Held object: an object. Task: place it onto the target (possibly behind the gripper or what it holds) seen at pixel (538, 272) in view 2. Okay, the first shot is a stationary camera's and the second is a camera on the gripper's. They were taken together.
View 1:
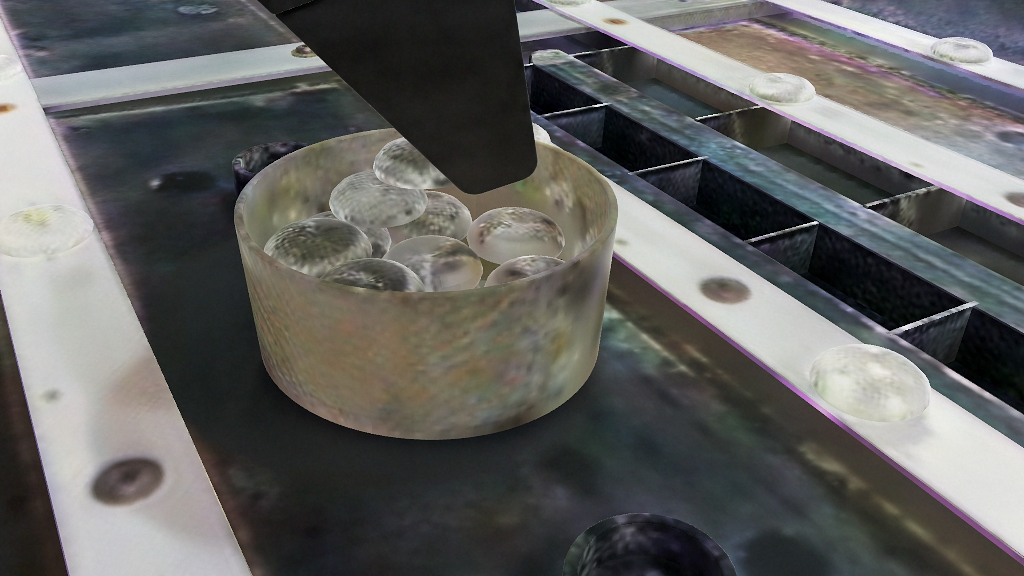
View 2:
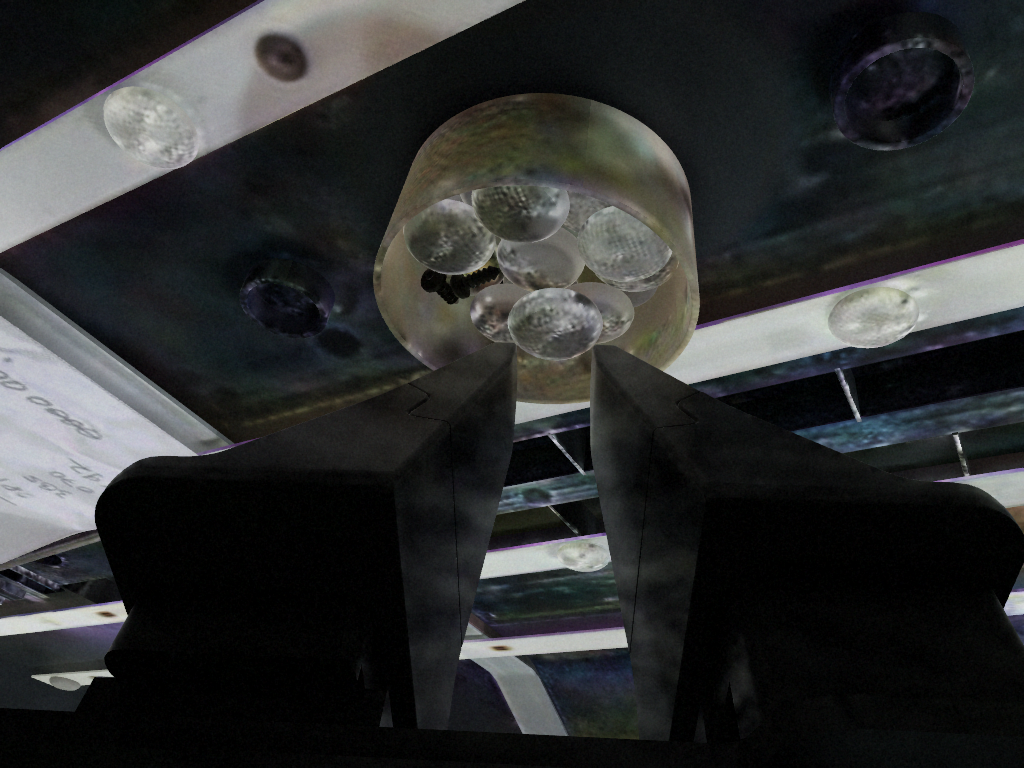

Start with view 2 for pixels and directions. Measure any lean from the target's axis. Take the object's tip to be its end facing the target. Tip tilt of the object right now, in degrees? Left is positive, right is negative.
+4°
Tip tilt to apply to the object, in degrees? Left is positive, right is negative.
-4°
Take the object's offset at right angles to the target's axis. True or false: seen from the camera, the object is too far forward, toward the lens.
True
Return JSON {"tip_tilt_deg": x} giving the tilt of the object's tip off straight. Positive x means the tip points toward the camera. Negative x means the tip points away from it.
{"tip_tilt_deg": -2}
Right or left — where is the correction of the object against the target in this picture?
Left
